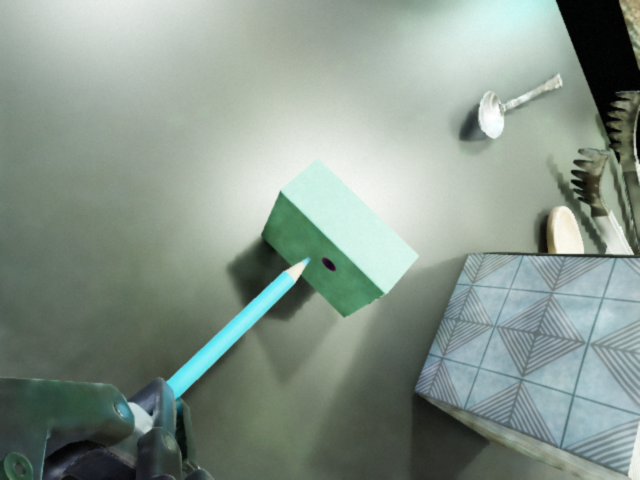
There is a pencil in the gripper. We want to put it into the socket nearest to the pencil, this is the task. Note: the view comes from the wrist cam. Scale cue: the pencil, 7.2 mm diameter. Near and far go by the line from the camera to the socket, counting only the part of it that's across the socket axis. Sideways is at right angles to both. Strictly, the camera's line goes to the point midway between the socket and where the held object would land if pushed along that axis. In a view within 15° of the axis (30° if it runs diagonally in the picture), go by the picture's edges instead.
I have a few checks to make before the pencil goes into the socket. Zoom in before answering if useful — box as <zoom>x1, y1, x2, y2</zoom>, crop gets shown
<zoom>240, 220, 340, 320</zoom>
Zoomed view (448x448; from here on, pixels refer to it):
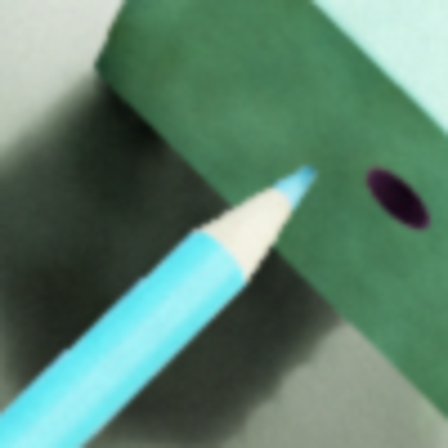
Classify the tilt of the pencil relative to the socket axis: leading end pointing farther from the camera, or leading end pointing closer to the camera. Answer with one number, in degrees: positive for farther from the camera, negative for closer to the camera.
3
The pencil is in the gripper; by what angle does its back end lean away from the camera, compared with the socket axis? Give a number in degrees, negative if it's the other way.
-3
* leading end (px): x=313, y=168
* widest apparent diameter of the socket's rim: 76 px
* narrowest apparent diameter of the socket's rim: 32 px
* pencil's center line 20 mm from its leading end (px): x=179, y=297
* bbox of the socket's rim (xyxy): [368, 170, 427, 227]
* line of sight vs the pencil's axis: 63°
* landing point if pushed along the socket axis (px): x=347, y=135
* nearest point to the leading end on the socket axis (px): x=364, y=233
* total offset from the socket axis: 8.6 mm
